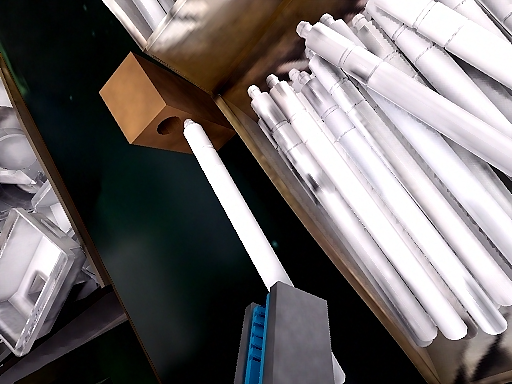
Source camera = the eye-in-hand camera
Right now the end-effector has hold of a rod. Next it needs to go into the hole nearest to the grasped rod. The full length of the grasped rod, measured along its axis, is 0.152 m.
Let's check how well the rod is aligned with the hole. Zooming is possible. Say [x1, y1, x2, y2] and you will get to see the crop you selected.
[140, 70, 240, 170]
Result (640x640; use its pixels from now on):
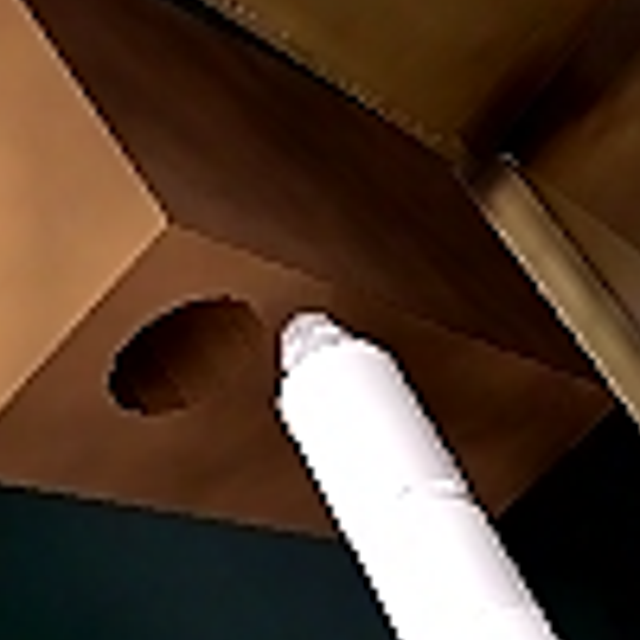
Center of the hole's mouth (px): (187, 357)
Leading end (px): (308, 335)
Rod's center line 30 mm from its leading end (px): (427, 548)
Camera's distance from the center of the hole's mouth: 18.3 cm
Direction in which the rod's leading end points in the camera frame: [-0.46, -0.74, 0.48]
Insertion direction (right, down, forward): [-0.56, -0.80, 0.22]
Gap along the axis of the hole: 1.8 mm
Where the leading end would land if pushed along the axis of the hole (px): (299, 322)
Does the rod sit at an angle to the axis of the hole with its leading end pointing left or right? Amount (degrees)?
Right, 4°
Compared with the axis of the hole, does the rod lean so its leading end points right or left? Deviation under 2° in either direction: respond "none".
Right
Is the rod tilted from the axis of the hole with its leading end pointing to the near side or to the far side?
Far side
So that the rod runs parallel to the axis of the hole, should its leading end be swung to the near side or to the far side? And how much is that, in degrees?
Near side, 16°
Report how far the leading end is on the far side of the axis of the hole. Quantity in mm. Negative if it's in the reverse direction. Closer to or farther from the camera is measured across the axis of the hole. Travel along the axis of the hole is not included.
4.9
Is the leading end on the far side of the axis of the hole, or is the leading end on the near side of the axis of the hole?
Far side
